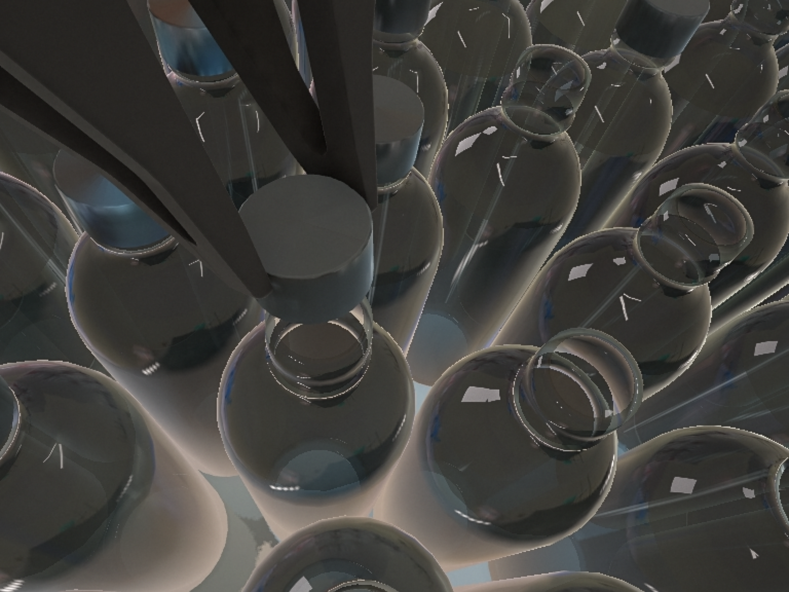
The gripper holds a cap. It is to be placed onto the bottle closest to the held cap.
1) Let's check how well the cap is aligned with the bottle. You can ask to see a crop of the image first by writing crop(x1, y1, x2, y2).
crop(190, 150, 440, 400)
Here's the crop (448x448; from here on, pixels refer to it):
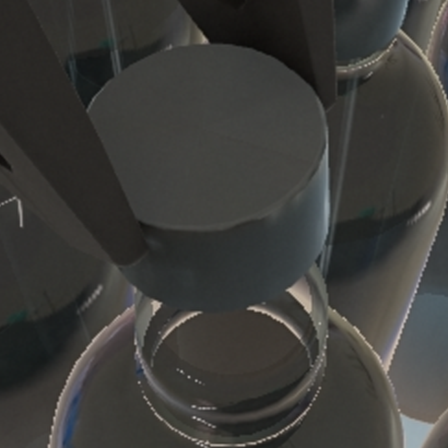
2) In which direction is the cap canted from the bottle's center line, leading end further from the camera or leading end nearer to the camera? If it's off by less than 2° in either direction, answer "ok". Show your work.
Leading end at [218, 217]
10 mm back along its center line: [209, 167]
If it were straight, that would be at [218, 172]
The difference has a component of 5.2 px further from the camera
At about 7.02 px/mm, that's 5.2 / 7.02 = 0.7 mm
Its top leans asin(0.7 / 10) = 4° that way, so its leading end points nearer to the camera
Answer: nearer
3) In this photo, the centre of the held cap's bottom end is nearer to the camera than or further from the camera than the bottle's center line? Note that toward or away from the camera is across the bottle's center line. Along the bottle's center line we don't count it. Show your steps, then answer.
Leading end at [218, 217], bottle at [232, 301]
Gap along the axis ≈ 5.1 mm
Pushed straight on, it lands at [218, 238]
Its miss has a component of 63.3 px further from the camera
Scale that way ≈ 6.8 px/mm
Offset = 63.3 / 6.8 = 9.3 mm
Answer: further
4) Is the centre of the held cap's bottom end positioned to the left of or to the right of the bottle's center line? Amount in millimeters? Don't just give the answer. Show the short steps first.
Leading end at [218, 217], bottle at [232, 301]
Gap along the axis ≈ 5.1 mm
Pushed straight on, it lands at [218, 238]
Its miss has a component of 13.5 px to the left
Scale that way ≈ 7.85 px/mm
Offset = 13.5 / 7.85 = 1.7 mm
Answer: left, 1.7 mm
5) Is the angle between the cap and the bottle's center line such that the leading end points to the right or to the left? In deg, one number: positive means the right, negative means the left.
6
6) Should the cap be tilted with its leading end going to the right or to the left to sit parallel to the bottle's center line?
left
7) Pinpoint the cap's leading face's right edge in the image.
[329, 211]
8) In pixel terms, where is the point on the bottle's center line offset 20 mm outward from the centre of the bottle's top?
[233, 218]
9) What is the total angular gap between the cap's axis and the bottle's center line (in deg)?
7°
